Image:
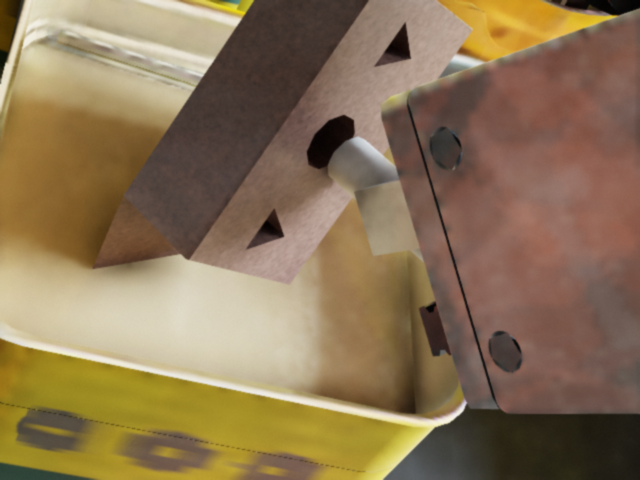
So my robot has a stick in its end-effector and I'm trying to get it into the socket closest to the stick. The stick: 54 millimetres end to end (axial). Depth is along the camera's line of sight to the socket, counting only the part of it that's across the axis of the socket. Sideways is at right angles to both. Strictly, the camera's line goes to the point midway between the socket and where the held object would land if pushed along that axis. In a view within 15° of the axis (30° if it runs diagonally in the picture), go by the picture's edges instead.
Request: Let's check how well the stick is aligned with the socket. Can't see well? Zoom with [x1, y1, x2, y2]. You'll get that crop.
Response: [290, 100, 410, 220]
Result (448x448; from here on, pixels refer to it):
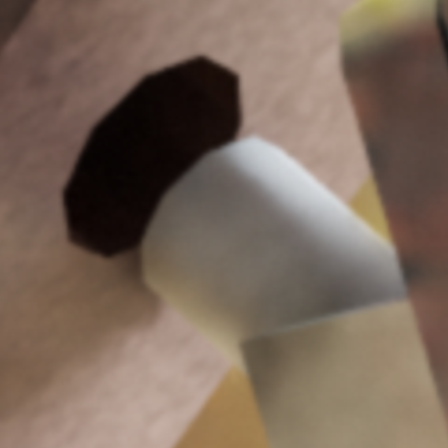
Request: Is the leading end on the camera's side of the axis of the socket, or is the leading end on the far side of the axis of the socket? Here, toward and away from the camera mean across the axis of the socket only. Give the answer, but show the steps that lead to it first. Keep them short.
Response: Leading end at (213, 216), socket at (153, 158)
Gap along the axis ≈ 0.7 mm
Pushed straight in, it lands at (206, 210)
Its miss has a component of 73.7 px away from the camera
Scale that way ≈ 8.45 px/mm
Offset = 73.7 / 8.45 = 8.7 mm
Final answer: far side
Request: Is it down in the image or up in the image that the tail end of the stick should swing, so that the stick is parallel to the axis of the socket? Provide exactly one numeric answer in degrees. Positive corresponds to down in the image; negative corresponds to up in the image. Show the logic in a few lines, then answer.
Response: Leading end at (213, 216)
10 mm back along its center line: (312, 304)
If it were straight, that would be at (315, 301)
The difference has a component of 3.9 px down in the image
At about 15.74 px/mm, that's 3.9 / 15.74 = 0.2 mm
Its tail end leans asin(0.2 / 10) = 1° that way, so its leading end points up in the image
Final answer: -1
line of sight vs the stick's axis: 58 degrees
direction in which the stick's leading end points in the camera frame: [-0.62, -0.60, 0.51]
